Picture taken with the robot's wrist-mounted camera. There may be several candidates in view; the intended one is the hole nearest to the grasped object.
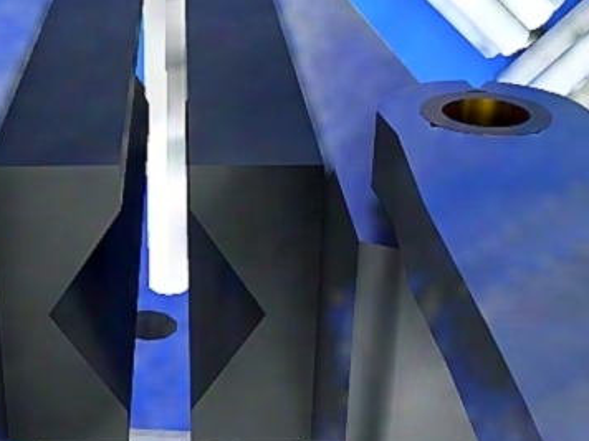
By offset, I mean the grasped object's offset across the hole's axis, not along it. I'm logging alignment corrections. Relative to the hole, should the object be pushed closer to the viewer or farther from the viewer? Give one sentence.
It should be pushed farther from the viewer.
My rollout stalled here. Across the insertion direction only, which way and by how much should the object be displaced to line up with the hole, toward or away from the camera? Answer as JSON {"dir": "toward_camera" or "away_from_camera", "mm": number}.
{"dir": "away_from_camera", "mm": 2}
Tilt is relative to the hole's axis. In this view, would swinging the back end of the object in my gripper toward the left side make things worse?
Yes
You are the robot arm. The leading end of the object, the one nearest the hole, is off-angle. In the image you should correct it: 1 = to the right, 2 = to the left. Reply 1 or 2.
2
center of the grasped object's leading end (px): [169, 284]
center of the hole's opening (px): [148, 325]
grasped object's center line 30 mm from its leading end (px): [165, 40]
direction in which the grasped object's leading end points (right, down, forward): [0.02, 0.90, 0.43]
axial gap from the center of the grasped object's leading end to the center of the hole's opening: 7 mm
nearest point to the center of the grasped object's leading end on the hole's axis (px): [150, 273]
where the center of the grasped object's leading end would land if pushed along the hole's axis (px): [167, 336]
